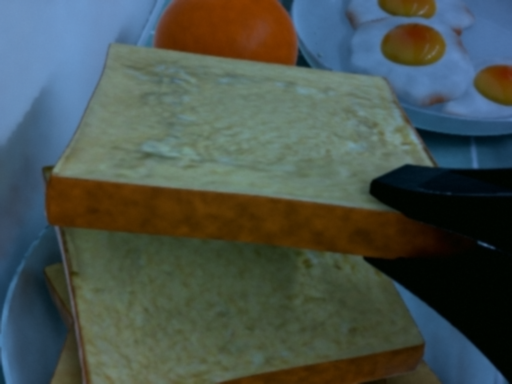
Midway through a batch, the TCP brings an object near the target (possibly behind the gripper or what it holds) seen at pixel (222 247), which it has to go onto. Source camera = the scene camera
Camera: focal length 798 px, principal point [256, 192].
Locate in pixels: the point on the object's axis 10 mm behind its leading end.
[258, 130]
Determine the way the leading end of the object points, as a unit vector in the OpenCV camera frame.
[-0.15, 0.87, 0.47]
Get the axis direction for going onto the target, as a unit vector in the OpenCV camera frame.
[-0.09, 0.74, 0.66]
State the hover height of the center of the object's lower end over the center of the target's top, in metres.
0.0349
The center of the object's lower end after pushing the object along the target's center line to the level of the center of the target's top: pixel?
[245, 231]
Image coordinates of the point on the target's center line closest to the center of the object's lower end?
[228, 173]
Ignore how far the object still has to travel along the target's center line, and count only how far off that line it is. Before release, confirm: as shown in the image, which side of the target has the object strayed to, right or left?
Right
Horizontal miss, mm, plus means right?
7.6 mm
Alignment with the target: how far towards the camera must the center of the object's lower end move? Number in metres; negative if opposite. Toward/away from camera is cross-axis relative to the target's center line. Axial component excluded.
+0.0093
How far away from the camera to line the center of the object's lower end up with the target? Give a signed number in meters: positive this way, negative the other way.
-0.0093
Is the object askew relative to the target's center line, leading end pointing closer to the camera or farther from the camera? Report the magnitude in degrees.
14° closer
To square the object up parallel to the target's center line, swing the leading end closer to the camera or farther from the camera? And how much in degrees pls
14° farther
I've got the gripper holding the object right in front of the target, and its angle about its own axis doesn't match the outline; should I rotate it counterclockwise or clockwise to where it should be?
Rotate it 15° counterclockwise.
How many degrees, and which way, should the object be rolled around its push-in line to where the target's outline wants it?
15° counterclockwise.
